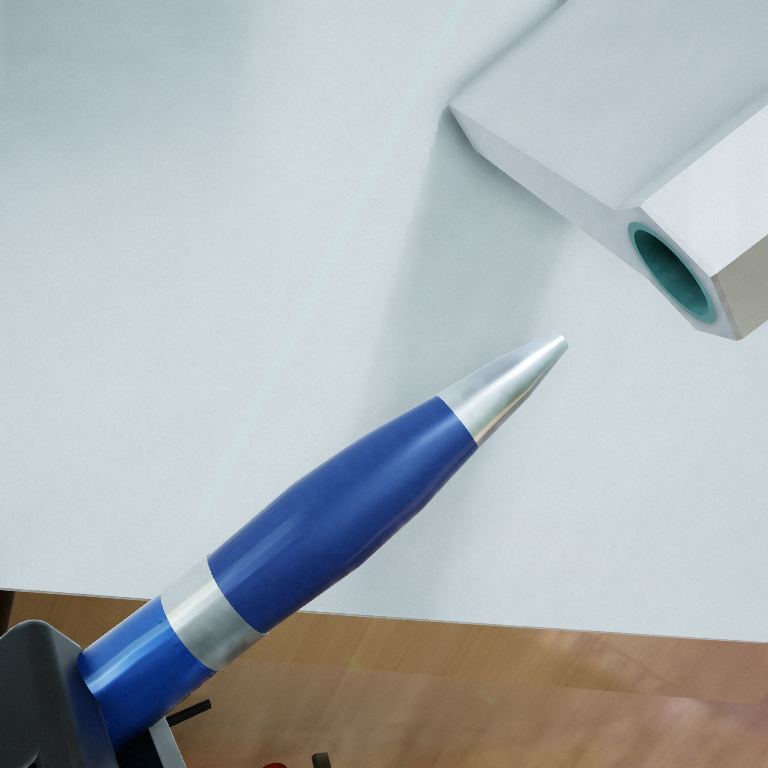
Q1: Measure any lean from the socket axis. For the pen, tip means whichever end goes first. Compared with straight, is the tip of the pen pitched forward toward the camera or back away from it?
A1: The tip is pitched back away from the camera.
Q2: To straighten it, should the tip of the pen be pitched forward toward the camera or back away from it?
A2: The tip should be pitched forward toward the camera.
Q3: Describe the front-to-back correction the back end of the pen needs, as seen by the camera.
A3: Leaning away from the camera
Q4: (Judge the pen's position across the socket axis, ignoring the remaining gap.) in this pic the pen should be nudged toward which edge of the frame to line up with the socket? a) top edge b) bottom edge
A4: b
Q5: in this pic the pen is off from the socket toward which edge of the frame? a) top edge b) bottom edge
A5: a
